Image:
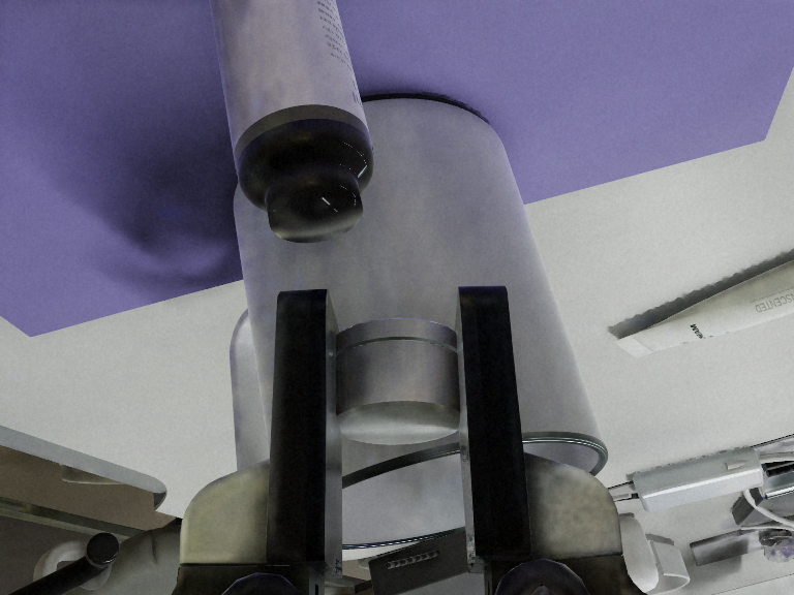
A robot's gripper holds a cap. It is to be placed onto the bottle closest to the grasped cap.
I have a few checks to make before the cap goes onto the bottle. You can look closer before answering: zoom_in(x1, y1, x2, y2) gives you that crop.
zoom_in(160, 150, 520, 510)
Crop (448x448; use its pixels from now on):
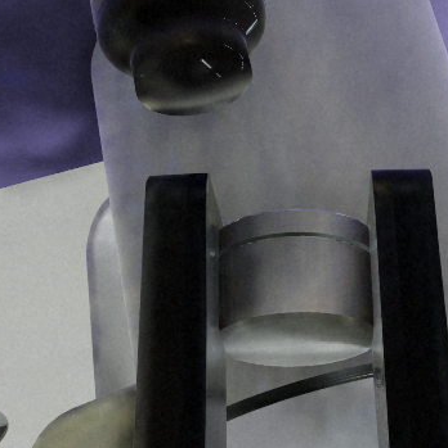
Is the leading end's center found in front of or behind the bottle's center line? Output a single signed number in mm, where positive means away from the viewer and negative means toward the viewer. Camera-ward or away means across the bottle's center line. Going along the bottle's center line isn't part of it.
5
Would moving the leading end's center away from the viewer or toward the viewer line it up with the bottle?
Toward
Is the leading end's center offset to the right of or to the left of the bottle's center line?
Right
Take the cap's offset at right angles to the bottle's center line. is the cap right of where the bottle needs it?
yes
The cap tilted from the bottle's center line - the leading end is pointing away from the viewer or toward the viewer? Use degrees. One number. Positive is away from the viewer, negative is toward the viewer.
0
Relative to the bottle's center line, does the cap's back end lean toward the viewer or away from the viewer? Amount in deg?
0°
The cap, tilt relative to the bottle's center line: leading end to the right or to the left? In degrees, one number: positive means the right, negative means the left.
10
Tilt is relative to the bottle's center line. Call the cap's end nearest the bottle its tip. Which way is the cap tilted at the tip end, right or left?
Right
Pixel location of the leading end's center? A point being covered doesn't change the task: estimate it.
(293, 243)
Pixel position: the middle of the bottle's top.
(194, 83)
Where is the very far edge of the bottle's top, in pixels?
(202, 114)
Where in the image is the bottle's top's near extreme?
(185, 49)
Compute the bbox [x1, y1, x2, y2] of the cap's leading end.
[209, 207, 376, 275]
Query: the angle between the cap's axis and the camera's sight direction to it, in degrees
66°
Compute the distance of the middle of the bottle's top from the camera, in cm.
14.3 cm
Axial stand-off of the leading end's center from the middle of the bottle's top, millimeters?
24 mm
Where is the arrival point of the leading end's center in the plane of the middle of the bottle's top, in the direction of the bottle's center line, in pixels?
(257, 90)
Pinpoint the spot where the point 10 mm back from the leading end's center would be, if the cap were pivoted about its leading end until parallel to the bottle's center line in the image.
(309, 314)
